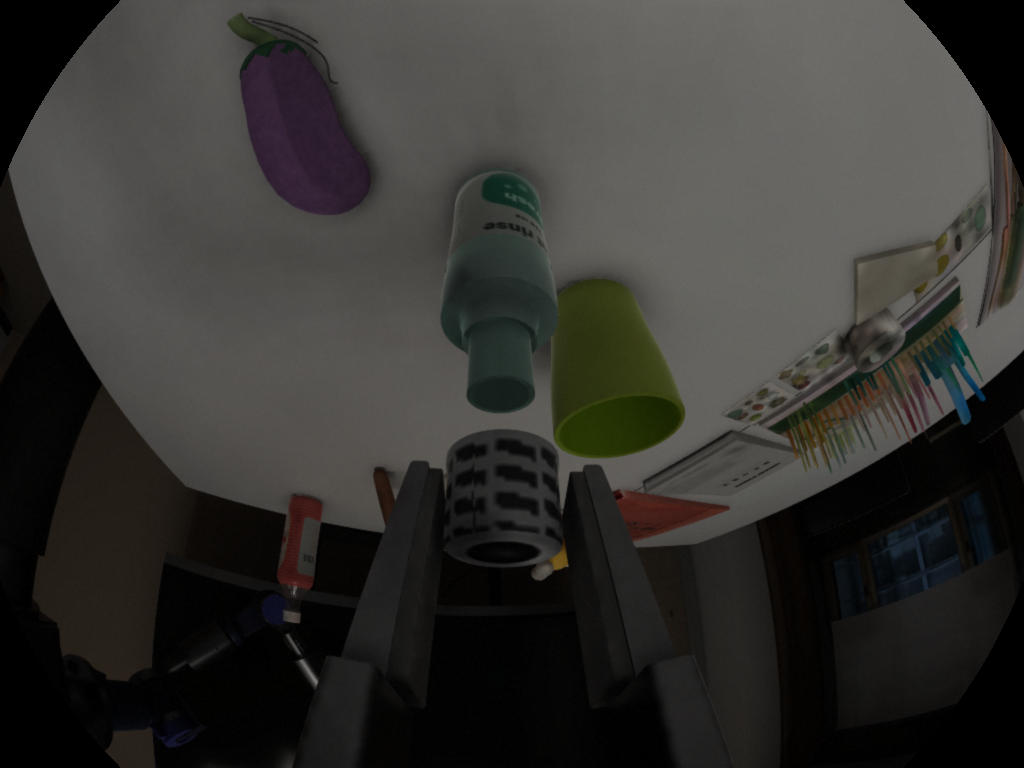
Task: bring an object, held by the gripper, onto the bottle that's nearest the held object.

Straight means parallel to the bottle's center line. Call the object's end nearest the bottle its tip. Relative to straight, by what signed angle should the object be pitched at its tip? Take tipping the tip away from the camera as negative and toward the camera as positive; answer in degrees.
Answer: +8°
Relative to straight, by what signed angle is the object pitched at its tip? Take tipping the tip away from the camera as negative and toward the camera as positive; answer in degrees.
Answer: -8°
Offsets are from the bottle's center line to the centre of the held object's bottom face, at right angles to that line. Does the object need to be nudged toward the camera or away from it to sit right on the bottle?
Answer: Away from it
